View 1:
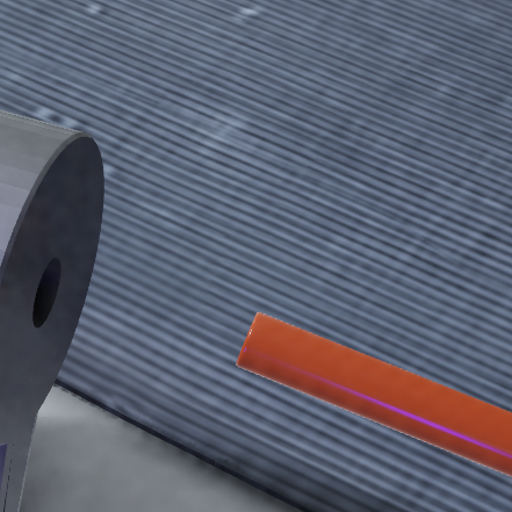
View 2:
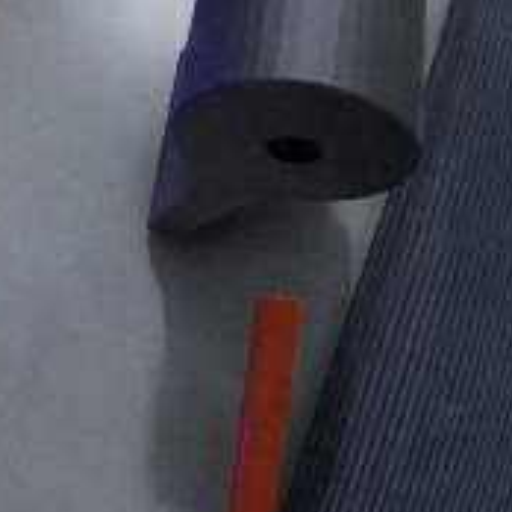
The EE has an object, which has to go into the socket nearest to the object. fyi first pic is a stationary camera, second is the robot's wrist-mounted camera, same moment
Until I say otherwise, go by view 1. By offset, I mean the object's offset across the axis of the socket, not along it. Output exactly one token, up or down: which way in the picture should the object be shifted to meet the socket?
down
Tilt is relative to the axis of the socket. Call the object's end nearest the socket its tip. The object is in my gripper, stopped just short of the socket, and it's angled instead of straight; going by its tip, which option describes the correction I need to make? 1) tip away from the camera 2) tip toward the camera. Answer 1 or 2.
1
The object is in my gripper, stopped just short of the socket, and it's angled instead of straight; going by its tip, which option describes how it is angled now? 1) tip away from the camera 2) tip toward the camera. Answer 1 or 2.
2
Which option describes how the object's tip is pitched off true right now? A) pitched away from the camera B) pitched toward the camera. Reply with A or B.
B
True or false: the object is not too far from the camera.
True
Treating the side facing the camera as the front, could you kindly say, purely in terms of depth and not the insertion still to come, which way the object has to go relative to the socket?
Toward the back
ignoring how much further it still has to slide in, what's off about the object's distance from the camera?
it's too close
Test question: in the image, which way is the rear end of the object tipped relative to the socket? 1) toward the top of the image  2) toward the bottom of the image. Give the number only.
2
